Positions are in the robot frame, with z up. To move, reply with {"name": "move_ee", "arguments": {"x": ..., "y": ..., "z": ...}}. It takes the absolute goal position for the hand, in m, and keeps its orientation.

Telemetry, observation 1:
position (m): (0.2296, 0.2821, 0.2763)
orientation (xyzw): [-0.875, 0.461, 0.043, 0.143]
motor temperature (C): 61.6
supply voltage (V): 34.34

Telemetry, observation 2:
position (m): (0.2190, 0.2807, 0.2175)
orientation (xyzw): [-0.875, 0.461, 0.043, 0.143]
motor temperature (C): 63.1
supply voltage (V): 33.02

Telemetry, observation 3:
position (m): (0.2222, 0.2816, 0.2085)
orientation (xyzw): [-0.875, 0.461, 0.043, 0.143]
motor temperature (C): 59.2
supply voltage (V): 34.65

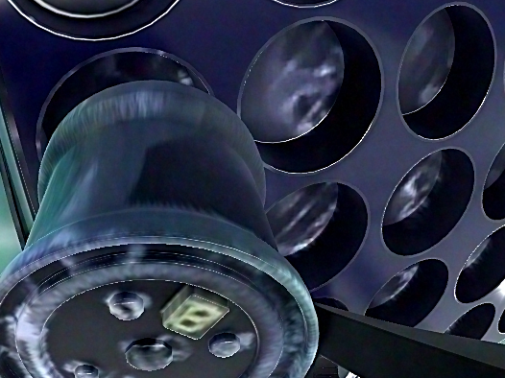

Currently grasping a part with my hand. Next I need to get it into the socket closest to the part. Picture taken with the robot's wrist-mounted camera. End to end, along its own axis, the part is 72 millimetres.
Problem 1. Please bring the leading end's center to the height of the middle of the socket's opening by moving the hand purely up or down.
{"name": "move_ee", "arguments": {"x": 0.2222, "y": 0.2816, "z": 0.1636}}
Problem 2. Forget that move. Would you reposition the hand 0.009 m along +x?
{"name": "move_ee", "arguments": {"x": 0.2312, "y": 0.2816, "z": 0.2085}}
